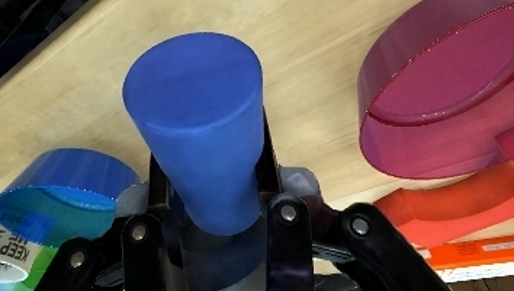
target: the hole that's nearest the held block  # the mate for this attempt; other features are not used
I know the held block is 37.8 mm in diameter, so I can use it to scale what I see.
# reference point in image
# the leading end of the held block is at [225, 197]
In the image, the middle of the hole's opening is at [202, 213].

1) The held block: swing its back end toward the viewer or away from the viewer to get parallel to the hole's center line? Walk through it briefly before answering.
If it were straight, the held block would be seen about 33° from end-on
It's seen about 26° from end-on
Its back end leans 33 - 26 = 7° toward the viewer, so its leading end points away from the viewer
Final answer: Away
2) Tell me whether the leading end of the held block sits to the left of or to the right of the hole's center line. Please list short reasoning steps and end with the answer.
Leading end at [225, 197], hole at [202, 213]
Gap along the axis ≈ 7.8 mm
Pushed straight in, it lands at [227, 205]
Its miss has a component of 25.9 px to the right
Scale that way ≈ 2.02 px/mm
Offset = 25.9 / 2.02 = 12.8 mm
Final answer: Right
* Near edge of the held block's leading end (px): [239, 233]
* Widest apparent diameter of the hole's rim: 80 px
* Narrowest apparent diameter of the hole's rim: 68 px
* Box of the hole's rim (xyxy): [164, 180, 242, 252]
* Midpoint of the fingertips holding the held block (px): [210, 122]
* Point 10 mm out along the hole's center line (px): [198, 203]
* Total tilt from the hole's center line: 7 degrees
